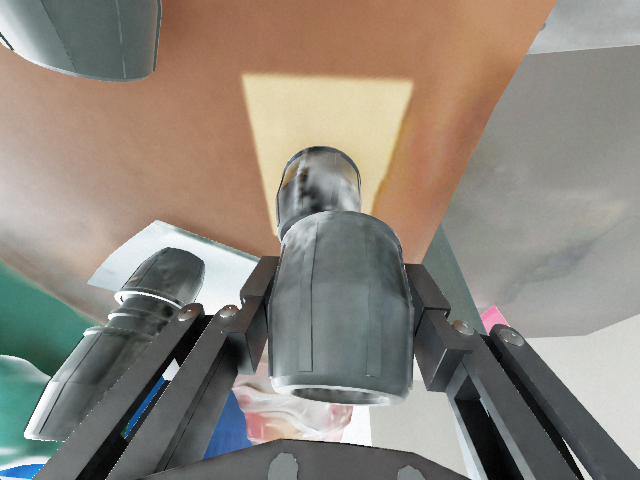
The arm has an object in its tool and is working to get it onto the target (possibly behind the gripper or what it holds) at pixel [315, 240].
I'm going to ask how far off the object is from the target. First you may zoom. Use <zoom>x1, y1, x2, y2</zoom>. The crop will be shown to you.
<zoom>150, 100, 510, 460</zoom>
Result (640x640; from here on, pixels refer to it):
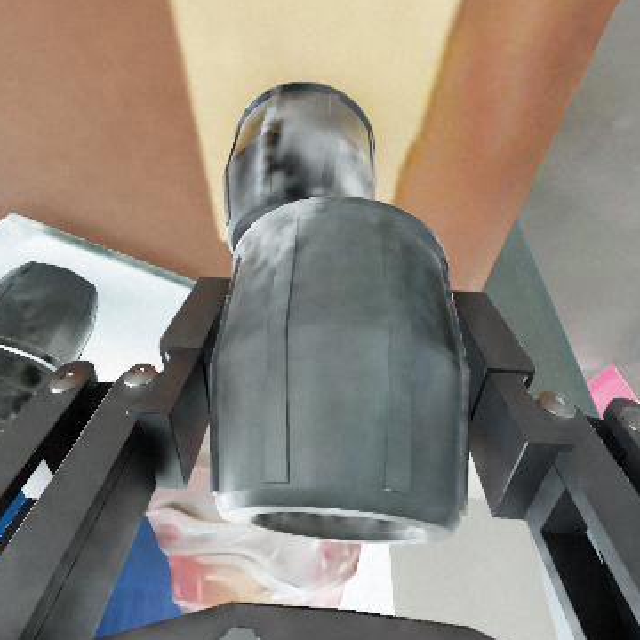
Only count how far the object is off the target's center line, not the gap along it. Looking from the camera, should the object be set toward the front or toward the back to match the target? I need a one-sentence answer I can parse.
It should be set toward the back.
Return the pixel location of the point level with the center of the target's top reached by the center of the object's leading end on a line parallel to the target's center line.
(337, 241)
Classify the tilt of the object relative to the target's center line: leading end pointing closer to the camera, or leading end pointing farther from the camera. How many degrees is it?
0 deg
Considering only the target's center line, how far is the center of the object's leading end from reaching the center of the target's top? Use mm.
11.0 mm
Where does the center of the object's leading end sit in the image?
(337, 276)
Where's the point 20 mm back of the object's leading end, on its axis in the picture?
(336, 358)
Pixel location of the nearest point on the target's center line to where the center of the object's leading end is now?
(290, 284)
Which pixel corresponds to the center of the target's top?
(293, 250)
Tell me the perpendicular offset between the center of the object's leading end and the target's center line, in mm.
11.5
